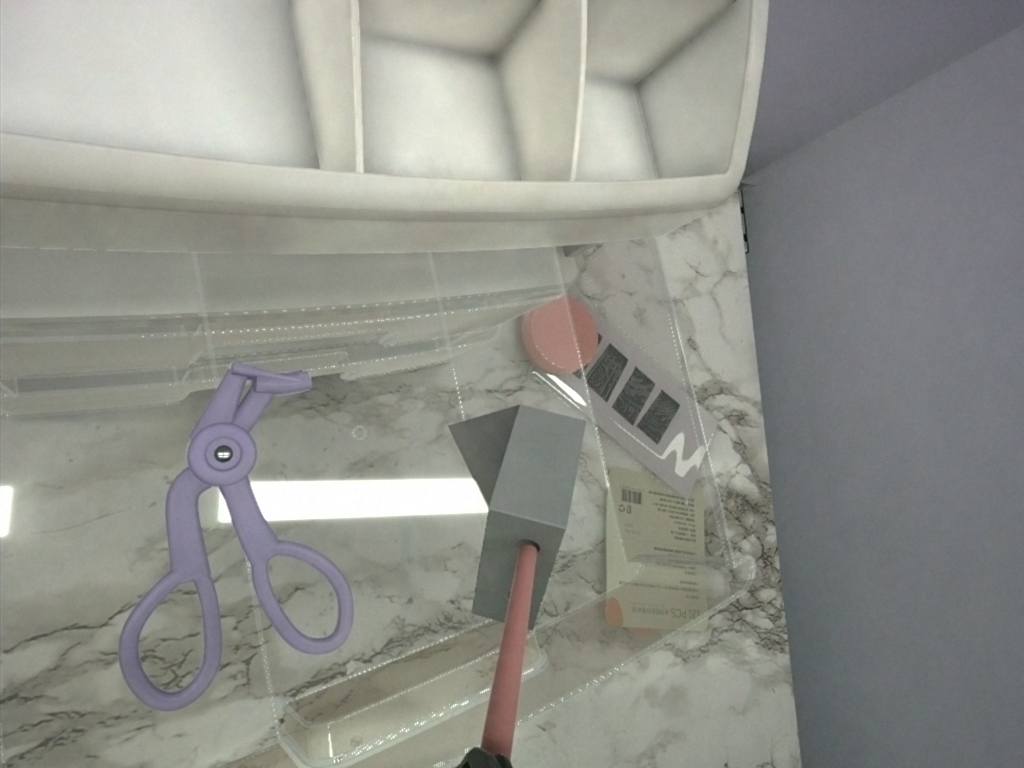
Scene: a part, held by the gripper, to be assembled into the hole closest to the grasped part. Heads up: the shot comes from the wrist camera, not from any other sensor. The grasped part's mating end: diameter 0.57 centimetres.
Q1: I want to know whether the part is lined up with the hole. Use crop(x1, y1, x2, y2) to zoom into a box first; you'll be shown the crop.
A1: crop(420, 500, 590, 670)
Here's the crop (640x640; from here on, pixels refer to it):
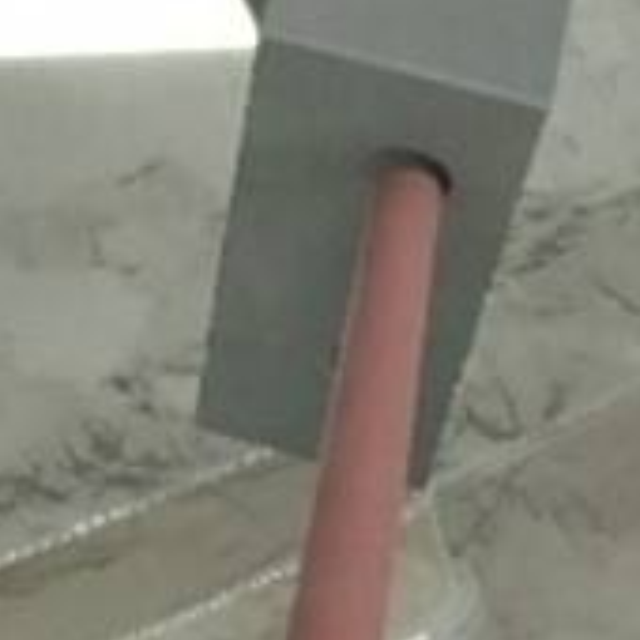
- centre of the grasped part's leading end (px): [409, 179]
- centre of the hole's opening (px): [407, 174]
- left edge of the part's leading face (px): [376, 173]
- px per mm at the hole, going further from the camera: 7.7
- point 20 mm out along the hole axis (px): [347, 430]
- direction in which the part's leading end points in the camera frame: [0.16, -0.66, 0.73]
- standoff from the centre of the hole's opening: 1.3 mm
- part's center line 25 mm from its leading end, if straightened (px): [331, 511]
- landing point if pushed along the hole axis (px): [412, 164]
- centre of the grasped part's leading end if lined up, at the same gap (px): [403, 190]
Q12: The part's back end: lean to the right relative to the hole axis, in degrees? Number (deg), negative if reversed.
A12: +3
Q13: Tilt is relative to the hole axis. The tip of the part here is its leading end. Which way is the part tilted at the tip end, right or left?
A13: Left
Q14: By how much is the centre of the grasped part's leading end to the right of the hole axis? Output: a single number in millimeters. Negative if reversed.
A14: +0.2
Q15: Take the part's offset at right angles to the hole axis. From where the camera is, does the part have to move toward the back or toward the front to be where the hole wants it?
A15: back
